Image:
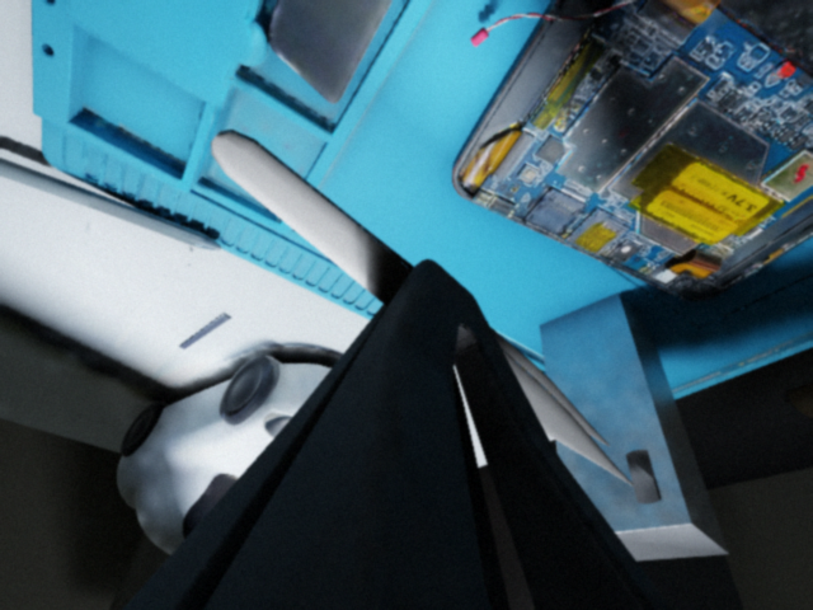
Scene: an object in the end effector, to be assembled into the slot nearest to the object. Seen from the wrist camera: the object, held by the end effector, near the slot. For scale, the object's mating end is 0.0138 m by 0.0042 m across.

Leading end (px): [621, 465]
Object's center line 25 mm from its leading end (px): [582, 434]
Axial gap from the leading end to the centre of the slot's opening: 0.0121 m
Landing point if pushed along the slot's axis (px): [637, 478]
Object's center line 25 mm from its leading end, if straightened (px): [582, 433]
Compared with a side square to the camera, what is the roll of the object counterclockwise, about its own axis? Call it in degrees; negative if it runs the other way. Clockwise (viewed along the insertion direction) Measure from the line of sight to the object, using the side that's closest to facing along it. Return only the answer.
-21
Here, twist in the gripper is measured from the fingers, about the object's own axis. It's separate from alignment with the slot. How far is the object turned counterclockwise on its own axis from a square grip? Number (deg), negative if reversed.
15
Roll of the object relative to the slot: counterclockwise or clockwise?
Counterclockwise
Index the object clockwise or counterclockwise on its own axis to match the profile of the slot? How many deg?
18 degrees clockwise
